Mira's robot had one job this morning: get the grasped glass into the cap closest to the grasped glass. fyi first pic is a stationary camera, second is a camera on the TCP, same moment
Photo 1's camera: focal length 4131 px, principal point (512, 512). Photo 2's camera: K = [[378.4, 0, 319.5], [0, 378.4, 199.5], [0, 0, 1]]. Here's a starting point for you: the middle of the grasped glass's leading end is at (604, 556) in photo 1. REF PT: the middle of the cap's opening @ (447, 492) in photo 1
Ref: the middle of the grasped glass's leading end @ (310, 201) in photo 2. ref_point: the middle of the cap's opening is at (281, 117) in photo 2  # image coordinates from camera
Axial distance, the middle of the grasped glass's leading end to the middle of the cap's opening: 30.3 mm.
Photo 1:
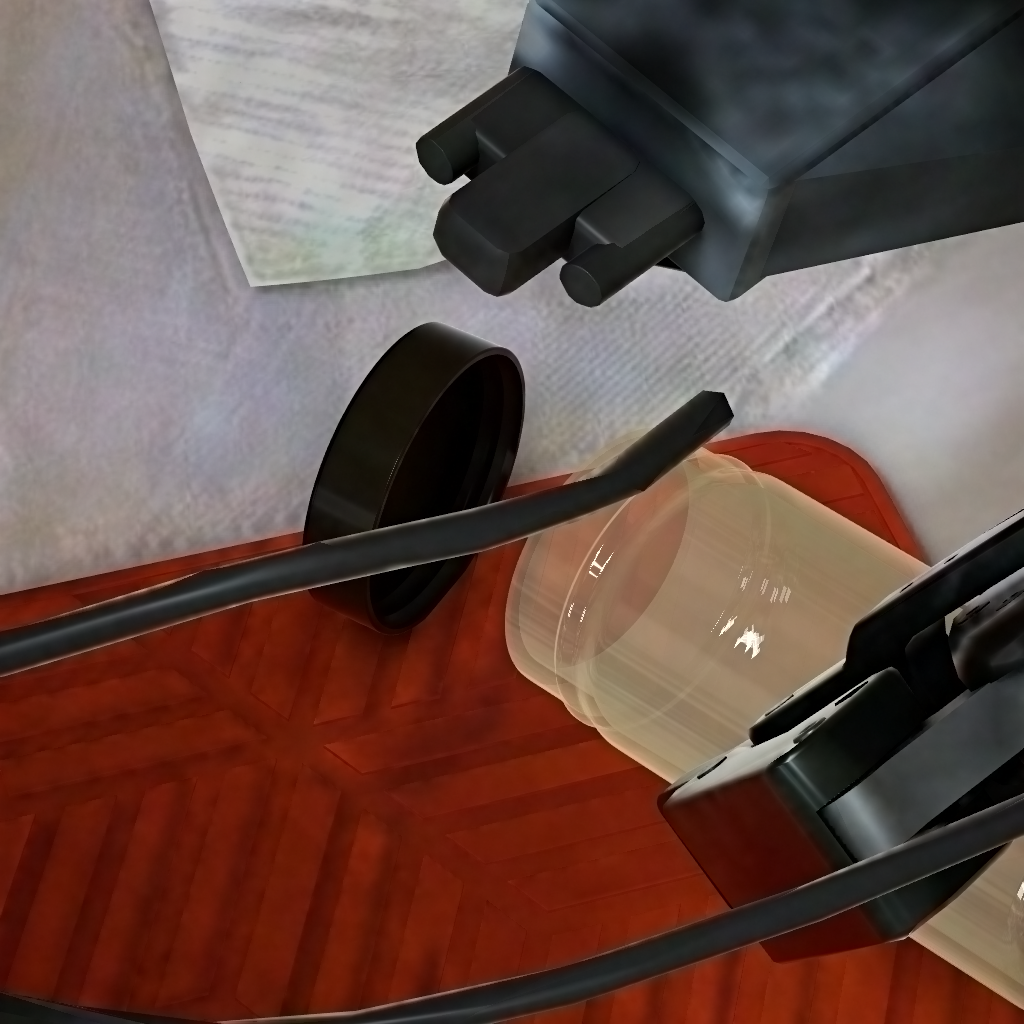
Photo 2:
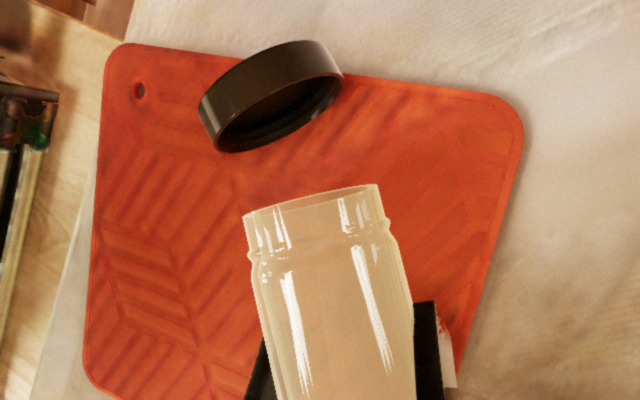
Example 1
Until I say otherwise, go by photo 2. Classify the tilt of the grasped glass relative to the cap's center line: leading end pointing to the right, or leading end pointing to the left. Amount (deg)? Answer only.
15° right
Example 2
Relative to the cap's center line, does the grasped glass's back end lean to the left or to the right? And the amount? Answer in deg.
15° left
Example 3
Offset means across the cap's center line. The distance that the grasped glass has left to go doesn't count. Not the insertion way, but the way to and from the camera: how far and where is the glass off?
3 mm too close to the camera
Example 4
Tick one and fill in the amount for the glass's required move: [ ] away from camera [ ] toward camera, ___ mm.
Away from camera, 3 mm
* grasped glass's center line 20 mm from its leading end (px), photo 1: (700, 615)
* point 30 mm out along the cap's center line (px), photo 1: (612, 564)
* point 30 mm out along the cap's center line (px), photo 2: (322, 194)
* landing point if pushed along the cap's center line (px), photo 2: (267, 121)
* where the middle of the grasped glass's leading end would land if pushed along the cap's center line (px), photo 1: (437, 483)
